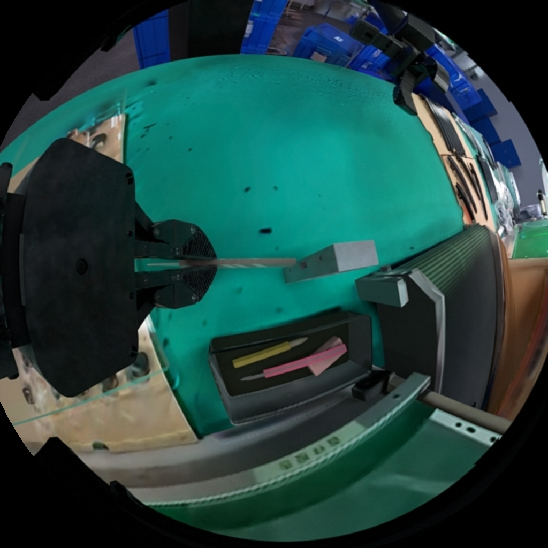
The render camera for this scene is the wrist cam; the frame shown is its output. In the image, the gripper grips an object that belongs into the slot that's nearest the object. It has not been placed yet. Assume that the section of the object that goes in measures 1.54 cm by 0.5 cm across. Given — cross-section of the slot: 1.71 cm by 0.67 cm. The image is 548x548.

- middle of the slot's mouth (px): (302, 265)
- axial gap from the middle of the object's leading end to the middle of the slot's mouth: 5.3 mm
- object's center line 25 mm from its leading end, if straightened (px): (270, 266)

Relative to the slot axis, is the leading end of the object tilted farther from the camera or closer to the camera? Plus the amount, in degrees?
6.3° closer
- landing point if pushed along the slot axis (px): (299, 261)
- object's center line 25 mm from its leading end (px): (269, 262)
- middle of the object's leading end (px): (294, 262)

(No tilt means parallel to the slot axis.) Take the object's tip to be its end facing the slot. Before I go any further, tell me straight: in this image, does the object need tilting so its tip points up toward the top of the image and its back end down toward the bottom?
Yes

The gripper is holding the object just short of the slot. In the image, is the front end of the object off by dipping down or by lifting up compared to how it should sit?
down
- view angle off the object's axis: 74.4°

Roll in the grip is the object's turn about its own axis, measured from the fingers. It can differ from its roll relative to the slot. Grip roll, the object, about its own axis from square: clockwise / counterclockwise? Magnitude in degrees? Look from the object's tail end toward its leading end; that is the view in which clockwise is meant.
Hard to tell from this view: somewhere between 9.0° counterclockwise and 39.0° counterclockwise. I'd look again from closer, or from another side.

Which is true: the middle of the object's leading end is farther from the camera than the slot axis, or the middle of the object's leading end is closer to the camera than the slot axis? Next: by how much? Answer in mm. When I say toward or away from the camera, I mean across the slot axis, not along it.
Hard to tell from this view: probably between 0.0 mm and 11.0 mm farther. A closer look or another angle would help.

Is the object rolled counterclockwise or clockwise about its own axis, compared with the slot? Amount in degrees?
Can't tell exactly from this view: probably between 0.0° and 30.0° counterclockwise. A closer look or another angle would help.
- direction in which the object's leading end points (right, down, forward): [0.98, -0.02, 0.17]
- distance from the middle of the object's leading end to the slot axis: 8.2 mm
